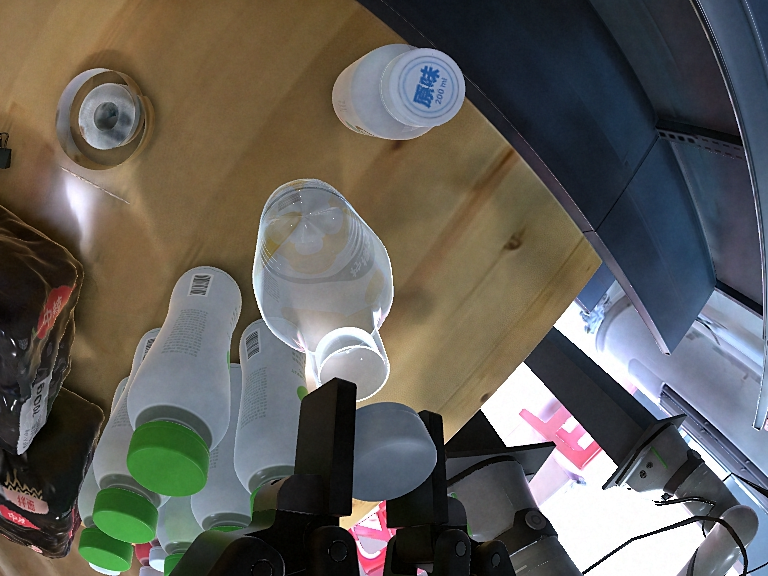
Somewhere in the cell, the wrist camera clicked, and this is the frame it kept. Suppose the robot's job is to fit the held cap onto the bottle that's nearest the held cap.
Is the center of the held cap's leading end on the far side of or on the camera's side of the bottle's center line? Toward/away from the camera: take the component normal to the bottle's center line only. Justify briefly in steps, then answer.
Leading end at (375, 437), bottle at (353, 374)
Gap along the axis ≈ 16.9 mm
Pushed straight on, it lands at (363, 402)
Its miss has a component of 29.1 px away from the camera
Scale that way ≈ 2.22 px/mm
Offset = 29.1 / 2.22 = 13.1 mm
So: Far side
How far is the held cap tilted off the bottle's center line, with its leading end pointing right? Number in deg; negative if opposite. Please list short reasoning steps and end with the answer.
Leading end at (375, 437)
10 mm back along its center line: (385, 461)
If it were straight, that would be at (384, 462)
The difference has a component of 1.1 px right
At about 3.45 px/mm, that's 1.1 / 3.45 = 0.3 mm
Its back end leans asin(0.3 / 10) = 2° that way, so its leading end points left
So: -2
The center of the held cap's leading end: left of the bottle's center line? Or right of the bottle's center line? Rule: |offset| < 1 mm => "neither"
neither
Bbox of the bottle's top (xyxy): [314, 342, 390, 403]
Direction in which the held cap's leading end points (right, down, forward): [-0.29, -0.39, 0.87]
